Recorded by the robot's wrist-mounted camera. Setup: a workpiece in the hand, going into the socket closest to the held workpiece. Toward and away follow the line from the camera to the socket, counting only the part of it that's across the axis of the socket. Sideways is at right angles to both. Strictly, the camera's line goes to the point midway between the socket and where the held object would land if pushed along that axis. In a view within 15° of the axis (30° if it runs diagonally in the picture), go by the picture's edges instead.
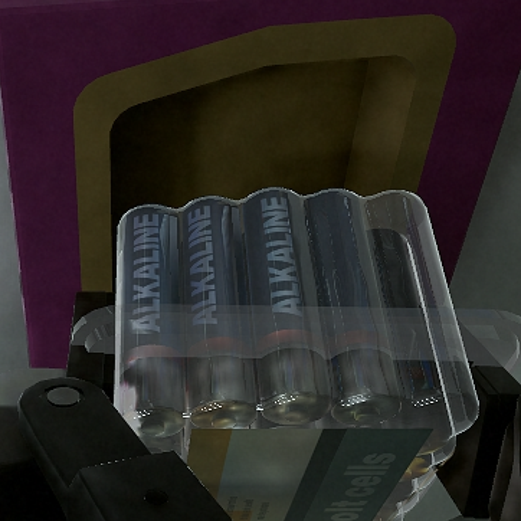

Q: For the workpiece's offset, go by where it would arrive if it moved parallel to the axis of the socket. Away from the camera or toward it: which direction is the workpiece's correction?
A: Toward the camera.
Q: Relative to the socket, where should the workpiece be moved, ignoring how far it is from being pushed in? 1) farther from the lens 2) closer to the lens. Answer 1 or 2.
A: 2
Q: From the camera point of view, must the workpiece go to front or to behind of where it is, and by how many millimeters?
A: To front, 6.5 mm
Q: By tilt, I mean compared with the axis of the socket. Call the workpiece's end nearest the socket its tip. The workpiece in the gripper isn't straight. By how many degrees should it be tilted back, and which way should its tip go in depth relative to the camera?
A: 6°, tip away from the camera
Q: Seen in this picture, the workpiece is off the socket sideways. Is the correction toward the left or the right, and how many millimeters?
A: Toward the right, 6.3 mm
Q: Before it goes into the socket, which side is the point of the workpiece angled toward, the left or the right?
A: It's angled toward the right.
